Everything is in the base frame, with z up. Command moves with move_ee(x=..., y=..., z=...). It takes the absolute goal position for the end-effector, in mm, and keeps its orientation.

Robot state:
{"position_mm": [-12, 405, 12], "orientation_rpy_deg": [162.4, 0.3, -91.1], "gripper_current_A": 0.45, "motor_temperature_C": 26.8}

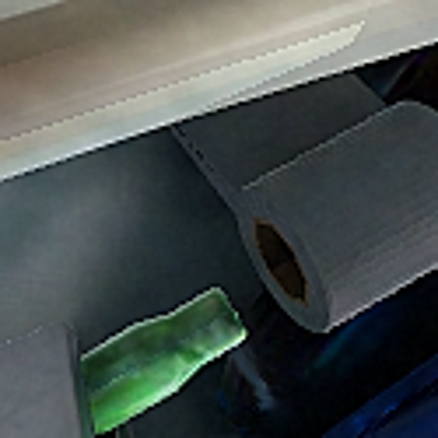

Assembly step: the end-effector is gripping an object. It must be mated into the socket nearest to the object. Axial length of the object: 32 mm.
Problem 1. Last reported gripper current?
0.45 A

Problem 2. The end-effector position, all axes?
[-12, 405, 12]

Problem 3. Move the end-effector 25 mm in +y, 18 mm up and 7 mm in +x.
move_ee(x=-5, y=430, z=30)
